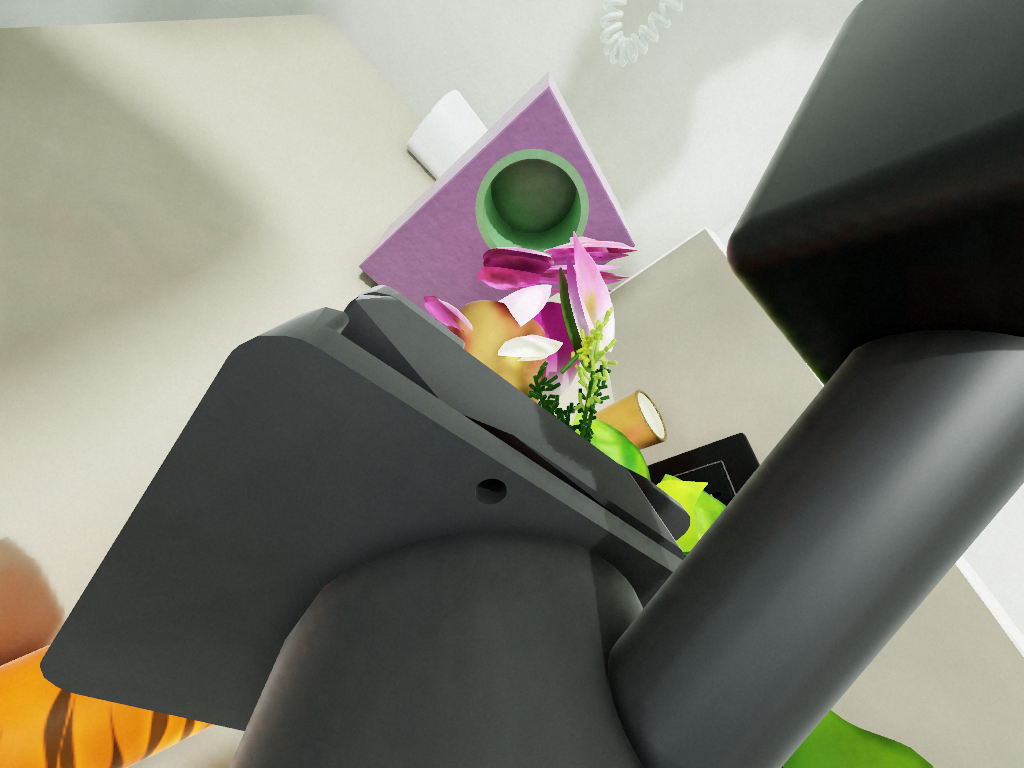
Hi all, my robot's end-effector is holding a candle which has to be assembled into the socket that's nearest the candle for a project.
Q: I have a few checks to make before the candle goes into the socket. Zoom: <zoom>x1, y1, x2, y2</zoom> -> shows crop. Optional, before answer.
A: <zoom>370, 90, 750, 470</zoom>
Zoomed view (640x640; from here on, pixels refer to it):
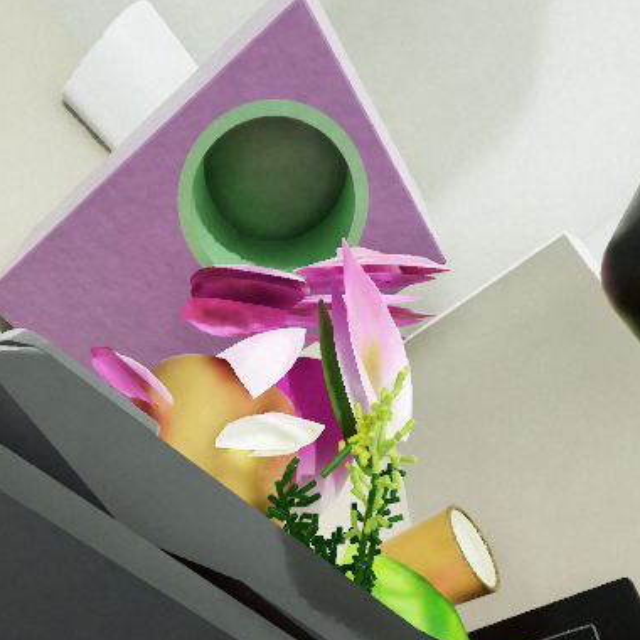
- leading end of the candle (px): (224, 418)
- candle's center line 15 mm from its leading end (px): (204, 460)
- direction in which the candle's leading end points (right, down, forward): [0.32, -0.78, 0.53]
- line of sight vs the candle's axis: 52°
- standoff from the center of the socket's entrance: 66.5 mm
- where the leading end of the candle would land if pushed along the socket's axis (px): (240, 297)
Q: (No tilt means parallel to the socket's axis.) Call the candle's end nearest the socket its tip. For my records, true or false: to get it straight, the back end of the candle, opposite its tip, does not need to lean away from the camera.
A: True
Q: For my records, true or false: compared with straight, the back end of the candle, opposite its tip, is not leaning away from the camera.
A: False
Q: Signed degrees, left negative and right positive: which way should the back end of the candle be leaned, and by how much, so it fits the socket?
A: +14°
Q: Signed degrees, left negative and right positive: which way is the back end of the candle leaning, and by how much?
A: -14°
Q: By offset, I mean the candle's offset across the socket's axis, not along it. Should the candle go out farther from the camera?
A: No
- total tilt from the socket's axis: 18°
